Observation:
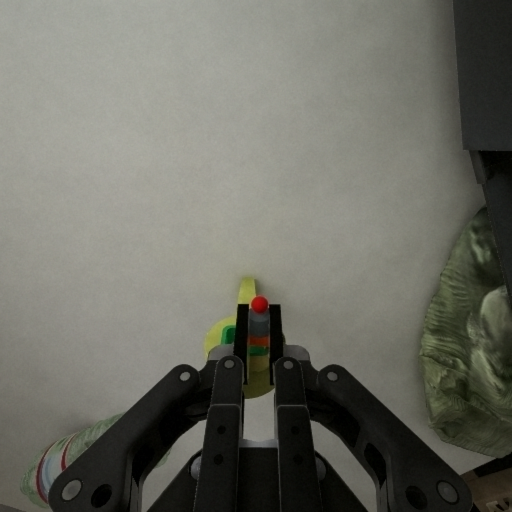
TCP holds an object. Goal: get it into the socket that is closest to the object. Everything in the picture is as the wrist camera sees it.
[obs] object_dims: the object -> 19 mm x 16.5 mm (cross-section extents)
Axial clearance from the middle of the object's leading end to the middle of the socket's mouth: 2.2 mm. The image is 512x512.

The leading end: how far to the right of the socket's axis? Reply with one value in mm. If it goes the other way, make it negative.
8.9
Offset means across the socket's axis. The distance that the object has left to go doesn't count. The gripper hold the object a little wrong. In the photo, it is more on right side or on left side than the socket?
Right side
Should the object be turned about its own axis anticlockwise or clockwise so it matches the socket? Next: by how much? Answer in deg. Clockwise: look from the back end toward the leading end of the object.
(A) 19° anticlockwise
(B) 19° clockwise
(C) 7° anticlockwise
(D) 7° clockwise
C
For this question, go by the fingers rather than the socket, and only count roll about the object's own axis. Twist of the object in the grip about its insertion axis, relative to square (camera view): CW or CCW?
CW
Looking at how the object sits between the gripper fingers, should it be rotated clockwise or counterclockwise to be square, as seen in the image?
Counterclockwise
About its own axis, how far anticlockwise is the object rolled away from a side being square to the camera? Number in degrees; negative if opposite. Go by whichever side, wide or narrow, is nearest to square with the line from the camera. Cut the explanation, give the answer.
-6
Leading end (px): (260, 337)
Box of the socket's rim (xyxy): [223, 327, 265, 353]
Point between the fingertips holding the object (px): (259, 318)
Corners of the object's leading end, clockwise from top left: (246, 327), (275, 329), (274, 349), (243, 346)
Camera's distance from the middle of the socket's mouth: 18.4 cm
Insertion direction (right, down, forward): [0.00, 0.89, 0.46]
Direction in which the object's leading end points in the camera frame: [0.01, 0.86, 0.52]
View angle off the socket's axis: 47°
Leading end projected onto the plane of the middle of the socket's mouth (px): (259, 340)
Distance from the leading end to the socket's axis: 9.0 mm
